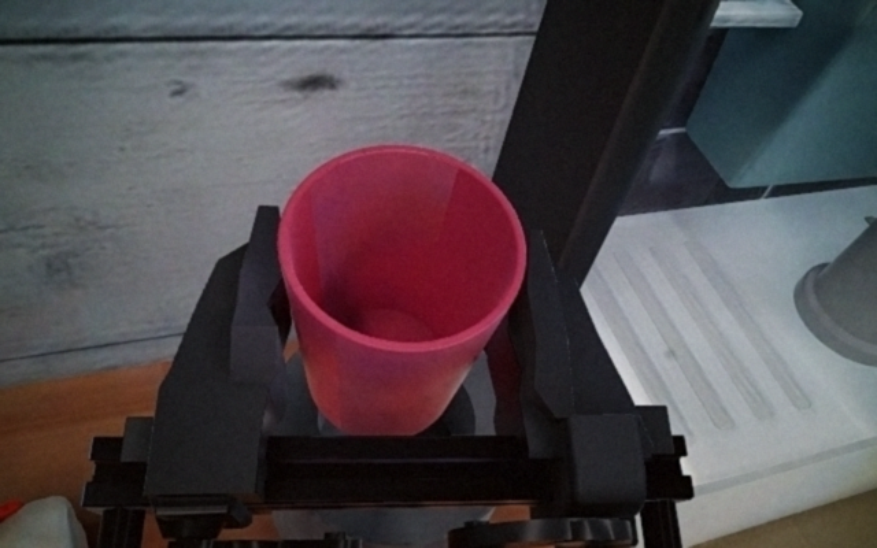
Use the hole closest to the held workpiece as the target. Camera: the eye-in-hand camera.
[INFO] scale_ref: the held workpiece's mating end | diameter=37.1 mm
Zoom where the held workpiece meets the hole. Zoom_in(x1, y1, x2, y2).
zoom_in(90, 8, 630, 548)
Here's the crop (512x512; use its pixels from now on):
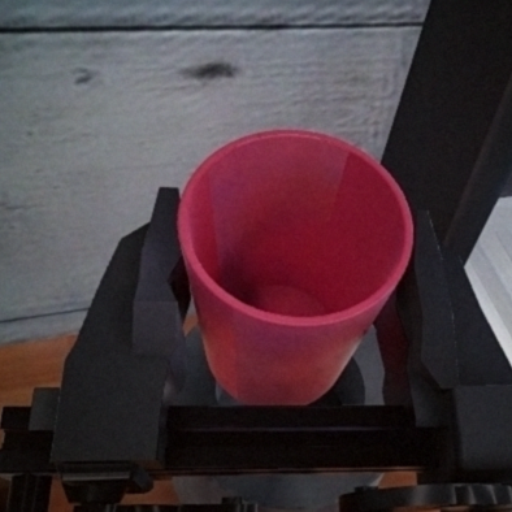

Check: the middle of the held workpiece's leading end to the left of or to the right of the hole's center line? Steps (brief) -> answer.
Lower end at [276, 344], hole at [291, 386]
Gap along the axis ≈ 24.9 mm
Pushed straight in, it lands at [266, 393]
Its miss has a component of 23.2 px to the left
Scale that way ≈ 3.66 px/mm
Offset = 23.2 / 3.66 = 6.3 mm
So: Left

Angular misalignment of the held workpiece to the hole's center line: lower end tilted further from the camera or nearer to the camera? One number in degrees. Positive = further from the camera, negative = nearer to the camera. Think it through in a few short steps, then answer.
Lower end at [276, 344]
50 mm back along its center line: [295, 232]
If it were straight, that would be at [306, 203]
The difference has a component of 28.6 px nearer to the camera
At about 3.97 px/mm, that's 28.6 / 3.97 = 7.2 mm
Its top leans asin(7.2 / 50) = 8° that way, so its lower end points further from the camera
So: 8

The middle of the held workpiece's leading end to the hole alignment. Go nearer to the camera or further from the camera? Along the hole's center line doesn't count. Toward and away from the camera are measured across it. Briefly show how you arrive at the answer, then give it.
Lower end at [276, 344], hole at [291, 386]
Gap along the axis ≈ 24.9 mm
Pushed straight in, it lands at [266, 393]
Its miss has a component of 12.6 px nearer to the camera
Scale that way ≈ 3.28 px/mm
Offset = 12.6 / 3.28 = 3.8 mm
So: Further

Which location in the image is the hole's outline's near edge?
[275, 456]

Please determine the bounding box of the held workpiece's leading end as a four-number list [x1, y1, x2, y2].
[205, 283, 344, 412]

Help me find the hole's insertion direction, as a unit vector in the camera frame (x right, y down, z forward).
[-0.17, 0.63, 0.75]

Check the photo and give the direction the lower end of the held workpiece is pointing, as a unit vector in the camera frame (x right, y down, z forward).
[-0.14, 0.52, 0.84]

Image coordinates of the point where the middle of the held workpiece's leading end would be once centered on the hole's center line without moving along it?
[304, 337]
